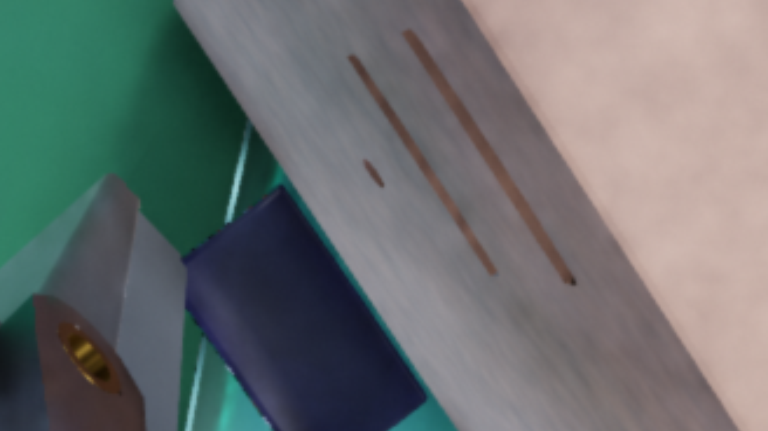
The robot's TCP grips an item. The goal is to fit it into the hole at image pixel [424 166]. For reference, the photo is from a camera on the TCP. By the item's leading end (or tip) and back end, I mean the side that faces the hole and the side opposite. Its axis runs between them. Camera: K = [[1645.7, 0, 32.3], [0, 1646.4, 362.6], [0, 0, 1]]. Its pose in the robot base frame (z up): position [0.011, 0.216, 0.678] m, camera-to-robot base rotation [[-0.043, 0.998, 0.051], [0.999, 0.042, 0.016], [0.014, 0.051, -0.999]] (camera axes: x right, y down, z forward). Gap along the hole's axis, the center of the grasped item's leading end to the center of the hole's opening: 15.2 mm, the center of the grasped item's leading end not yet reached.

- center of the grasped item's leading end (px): (356, 292)
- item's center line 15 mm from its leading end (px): (239, 378)
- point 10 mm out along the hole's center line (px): (348, 219)
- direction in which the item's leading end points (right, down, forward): [0.81, -0.59, -0.01]
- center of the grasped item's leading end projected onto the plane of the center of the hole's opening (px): (478, 208)

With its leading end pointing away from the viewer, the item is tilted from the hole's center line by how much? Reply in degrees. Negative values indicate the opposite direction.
0

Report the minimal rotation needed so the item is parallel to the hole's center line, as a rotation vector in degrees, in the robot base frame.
[0, 0, -2]

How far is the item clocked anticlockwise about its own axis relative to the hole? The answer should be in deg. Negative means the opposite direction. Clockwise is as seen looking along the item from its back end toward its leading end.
-5

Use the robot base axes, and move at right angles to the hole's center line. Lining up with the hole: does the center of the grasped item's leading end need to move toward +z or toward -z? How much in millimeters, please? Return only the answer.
-z, 8.8 mm

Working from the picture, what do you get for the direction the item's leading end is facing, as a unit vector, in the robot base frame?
[-0.62, 0.78, -0.01]

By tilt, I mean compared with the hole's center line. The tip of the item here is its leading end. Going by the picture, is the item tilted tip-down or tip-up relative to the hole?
tip-up

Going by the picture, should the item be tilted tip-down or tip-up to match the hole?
tip-down

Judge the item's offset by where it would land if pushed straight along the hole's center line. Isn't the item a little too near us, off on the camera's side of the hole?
Yes

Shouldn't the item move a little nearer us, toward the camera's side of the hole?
No
